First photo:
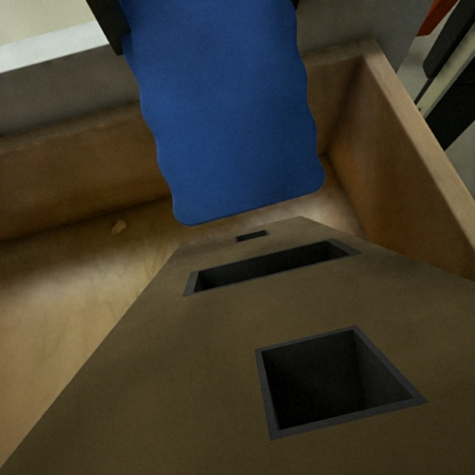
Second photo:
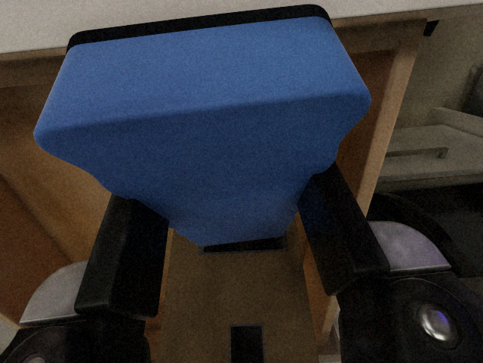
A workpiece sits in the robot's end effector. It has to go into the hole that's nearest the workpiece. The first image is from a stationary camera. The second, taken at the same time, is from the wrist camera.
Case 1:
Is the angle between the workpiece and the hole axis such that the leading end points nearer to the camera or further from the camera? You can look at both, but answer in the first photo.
Further
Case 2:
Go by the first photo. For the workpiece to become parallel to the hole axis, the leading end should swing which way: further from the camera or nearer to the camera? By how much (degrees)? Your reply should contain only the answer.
Nearer, 2.6°
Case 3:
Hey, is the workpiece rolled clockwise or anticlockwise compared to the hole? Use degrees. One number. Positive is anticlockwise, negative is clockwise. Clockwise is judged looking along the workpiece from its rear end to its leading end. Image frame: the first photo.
+4.5
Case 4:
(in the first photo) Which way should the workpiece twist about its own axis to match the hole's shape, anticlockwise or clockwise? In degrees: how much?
Clockwise, 4.5°
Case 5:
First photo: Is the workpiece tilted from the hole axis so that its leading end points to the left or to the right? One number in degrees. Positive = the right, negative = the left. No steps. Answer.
+1.0
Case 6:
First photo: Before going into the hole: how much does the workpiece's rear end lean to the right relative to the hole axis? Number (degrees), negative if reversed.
-1.0
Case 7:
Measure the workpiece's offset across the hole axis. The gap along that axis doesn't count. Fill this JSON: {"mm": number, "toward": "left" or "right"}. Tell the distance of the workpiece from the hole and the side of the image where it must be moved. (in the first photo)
{"mm": 1.5, "toward": "right"}
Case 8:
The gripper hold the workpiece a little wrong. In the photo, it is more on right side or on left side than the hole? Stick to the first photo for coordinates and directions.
Left side
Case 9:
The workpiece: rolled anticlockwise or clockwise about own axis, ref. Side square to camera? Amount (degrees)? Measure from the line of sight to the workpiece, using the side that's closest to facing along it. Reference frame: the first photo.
Anticlockwise, 7.9°
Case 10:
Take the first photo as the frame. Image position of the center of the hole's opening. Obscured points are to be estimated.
[266, 263]
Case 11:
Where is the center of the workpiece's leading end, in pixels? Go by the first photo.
[249, 208]
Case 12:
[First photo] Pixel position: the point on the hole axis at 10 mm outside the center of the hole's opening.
[260, 238]
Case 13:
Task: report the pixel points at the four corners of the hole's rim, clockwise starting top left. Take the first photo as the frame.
[198, 271], [326, 240], [352, 254], [191, 293]
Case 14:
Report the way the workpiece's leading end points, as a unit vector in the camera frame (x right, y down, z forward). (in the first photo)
[0.25, 0.94, 0.22]
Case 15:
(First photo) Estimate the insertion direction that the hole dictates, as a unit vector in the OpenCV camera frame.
[0.23, 0.96, 0.18]
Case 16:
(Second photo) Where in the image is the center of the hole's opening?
[242, 232]
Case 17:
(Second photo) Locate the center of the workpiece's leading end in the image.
[239, 223]
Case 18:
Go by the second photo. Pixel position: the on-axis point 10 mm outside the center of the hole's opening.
[242, 228]
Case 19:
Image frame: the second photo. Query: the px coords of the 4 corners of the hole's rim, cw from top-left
[204, 217], [279, 213], [283, 249], [202, 252]
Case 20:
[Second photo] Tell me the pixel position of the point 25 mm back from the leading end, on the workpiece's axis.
[236, 211]
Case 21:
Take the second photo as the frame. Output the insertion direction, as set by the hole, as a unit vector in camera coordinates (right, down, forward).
[0.03, 0.48, 0.88]
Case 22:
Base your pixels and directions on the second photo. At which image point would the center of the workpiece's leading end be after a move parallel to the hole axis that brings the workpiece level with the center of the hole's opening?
[240, 233]
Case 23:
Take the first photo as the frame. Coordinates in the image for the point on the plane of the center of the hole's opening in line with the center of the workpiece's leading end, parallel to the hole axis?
[262, 265]
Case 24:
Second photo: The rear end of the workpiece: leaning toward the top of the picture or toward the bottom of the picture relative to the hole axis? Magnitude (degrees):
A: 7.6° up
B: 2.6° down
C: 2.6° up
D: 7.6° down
B
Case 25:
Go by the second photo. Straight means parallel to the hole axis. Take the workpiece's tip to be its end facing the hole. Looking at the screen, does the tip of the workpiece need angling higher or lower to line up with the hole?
Lower
